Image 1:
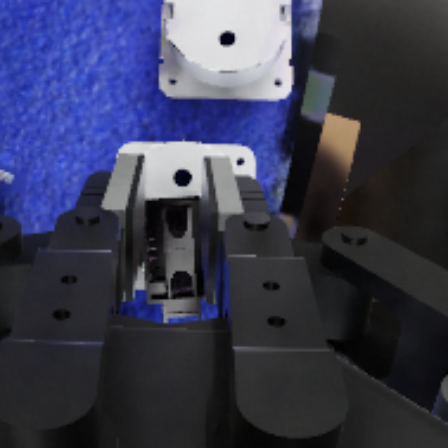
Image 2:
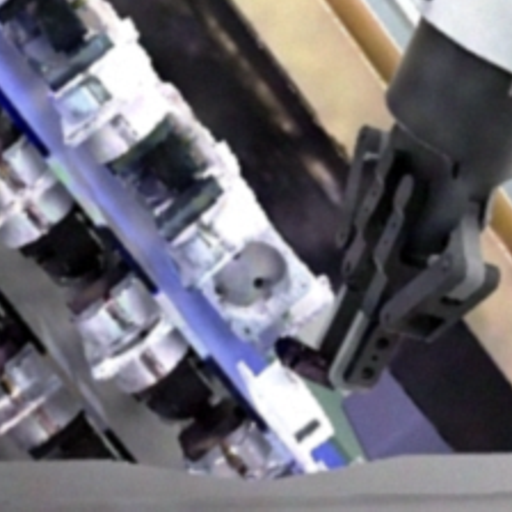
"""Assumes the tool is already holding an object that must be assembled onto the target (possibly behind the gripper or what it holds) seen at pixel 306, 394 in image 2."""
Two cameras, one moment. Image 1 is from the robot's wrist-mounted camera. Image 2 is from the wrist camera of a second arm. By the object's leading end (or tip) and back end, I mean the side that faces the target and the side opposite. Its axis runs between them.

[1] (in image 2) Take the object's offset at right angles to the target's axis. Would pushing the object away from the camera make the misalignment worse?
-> No

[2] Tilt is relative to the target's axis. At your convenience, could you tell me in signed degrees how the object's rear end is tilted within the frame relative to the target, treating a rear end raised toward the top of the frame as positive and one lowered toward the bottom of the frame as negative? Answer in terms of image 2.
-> +13°

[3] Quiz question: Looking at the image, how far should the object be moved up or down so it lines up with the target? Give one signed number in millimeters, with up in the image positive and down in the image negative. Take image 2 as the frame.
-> -10.3 mm

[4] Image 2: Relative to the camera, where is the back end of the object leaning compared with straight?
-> Toward the camera

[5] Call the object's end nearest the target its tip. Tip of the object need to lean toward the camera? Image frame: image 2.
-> Yes
